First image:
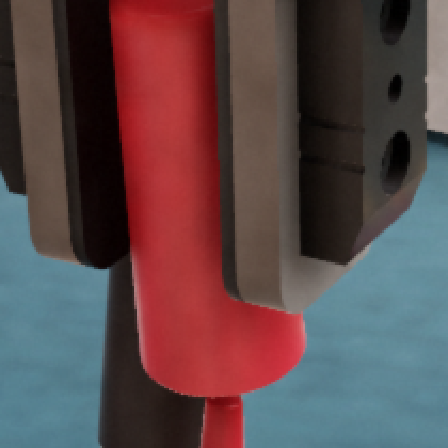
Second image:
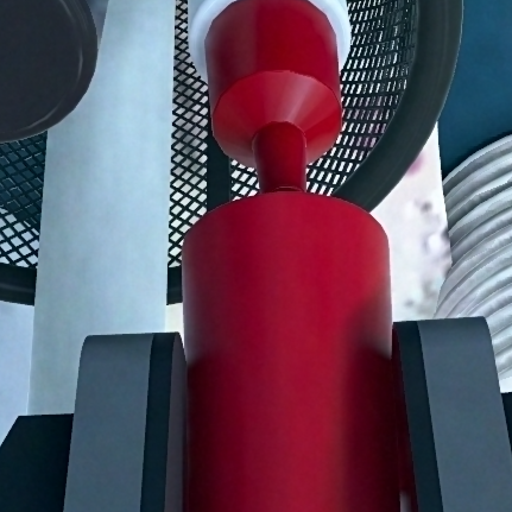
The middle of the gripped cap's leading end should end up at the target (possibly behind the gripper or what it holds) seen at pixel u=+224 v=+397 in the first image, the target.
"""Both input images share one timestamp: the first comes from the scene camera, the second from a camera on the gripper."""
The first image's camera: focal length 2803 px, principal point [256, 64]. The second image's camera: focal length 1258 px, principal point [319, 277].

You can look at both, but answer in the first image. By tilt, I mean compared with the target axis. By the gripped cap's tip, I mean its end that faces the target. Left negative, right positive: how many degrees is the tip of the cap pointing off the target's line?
6.1°
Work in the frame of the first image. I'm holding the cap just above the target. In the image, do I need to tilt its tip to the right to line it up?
No
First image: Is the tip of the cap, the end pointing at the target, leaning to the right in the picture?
Yes
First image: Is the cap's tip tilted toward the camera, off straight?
No.
